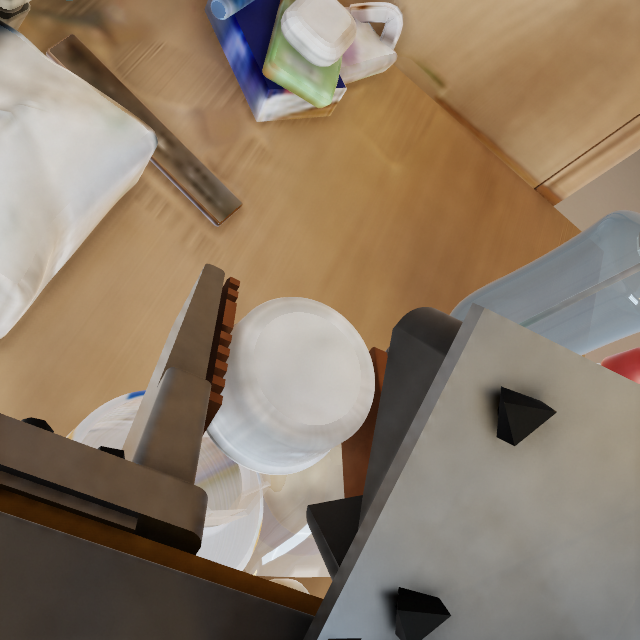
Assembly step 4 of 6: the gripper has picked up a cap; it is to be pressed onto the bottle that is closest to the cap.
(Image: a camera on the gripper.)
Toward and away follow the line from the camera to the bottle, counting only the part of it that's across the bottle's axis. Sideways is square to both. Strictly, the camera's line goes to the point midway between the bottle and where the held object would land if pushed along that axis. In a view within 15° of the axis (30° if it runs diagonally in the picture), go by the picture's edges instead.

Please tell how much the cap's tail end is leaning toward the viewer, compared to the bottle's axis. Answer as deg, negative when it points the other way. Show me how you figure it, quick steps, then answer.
If it were straight, the cap would be seen about 34° from end-on
It's seen about 29° from end-on
Its tail end leans 34 - 29 = 5° toward the viewer, so its leading end points away from the viewer
Final answer: 5

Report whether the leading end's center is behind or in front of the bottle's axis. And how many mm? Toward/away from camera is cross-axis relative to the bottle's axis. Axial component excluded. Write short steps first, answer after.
Leading end at [270, 396], bottle at [225, 465]
Gap along the axis ≈ 36.6 mm
Pushed straight on, it lands at [194, 443]
Its miss has a component of 16.7 px toward the viewer
Scale that way ≈ 3.95 px/mm
Offset = 16.7 / 3.95 = 4.2 mm
Final answer: 4.2 mm in front
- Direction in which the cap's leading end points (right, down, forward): [-0.45, 0.38, 0.81]
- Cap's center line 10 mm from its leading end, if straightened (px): [296, 379]
